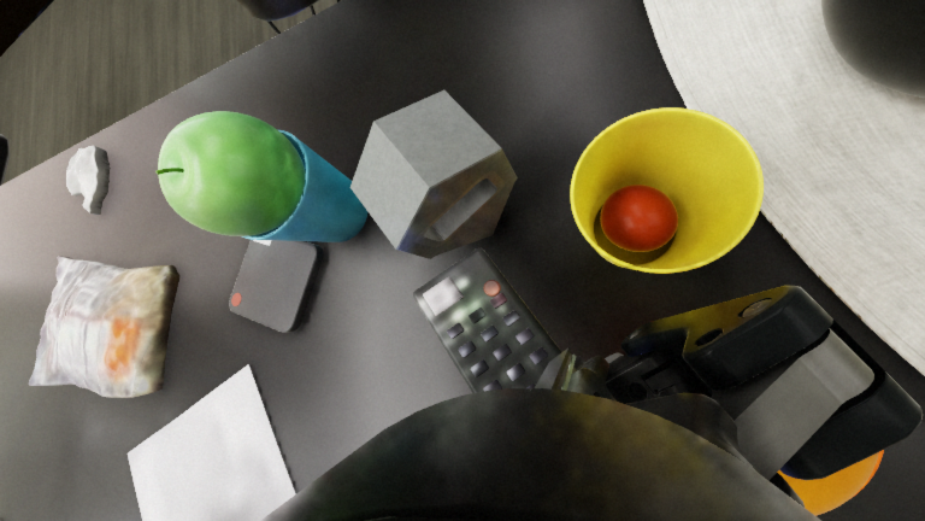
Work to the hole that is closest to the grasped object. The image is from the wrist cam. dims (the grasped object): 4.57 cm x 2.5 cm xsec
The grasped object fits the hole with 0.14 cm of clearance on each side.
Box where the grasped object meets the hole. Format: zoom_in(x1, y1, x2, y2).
zoom_in(260, 90, 610, 440)
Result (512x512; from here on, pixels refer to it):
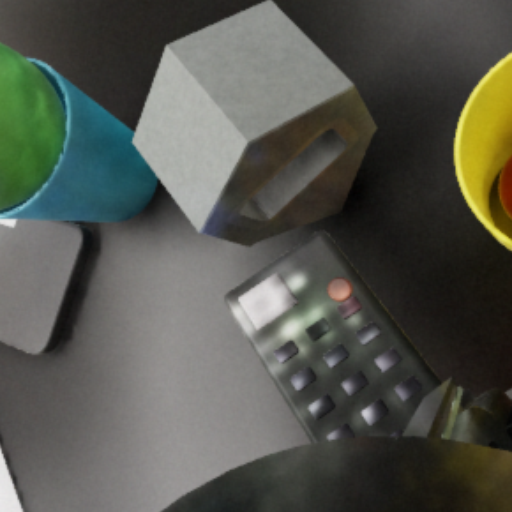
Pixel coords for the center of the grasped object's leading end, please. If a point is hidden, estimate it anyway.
(278, 268)
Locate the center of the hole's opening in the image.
(295, 177)
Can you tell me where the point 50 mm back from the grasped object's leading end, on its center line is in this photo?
(356, 381)
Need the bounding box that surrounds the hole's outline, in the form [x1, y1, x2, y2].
[239, 129, 347, 221]
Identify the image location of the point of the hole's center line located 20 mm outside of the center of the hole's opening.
(326, 214)
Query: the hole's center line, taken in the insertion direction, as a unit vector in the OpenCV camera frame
[-0.60, -0.74, 0.30]
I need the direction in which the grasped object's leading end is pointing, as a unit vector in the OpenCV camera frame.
[-0.54, -0.74, 0.40]
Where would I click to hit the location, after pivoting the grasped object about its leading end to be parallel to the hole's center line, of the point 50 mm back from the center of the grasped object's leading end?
(363, 377)
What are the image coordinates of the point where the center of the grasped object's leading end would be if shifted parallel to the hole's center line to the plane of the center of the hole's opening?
(240, 220)
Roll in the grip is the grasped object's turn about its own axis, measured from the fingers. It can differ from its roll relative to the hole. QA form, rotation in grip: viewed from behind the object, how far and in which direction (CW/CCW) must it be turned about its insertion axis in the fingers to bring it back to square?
8.6° CCW
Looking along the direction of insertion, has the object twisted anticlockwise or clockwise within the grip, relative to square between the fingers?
clockwise
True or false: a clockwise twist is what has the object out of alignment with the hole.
True
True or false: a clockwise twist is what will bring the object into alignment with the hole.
False
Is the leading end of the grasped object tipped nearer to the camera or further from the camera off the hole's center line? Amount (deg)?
Further, 5.9°
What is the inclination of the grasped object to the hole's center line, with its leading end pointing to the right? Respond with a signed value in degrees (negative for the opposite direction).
2.7
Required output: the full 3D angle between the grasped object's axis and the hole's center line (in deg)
6.5°
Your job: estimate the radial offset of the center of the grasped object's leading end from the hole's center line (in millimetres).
27.1 mm
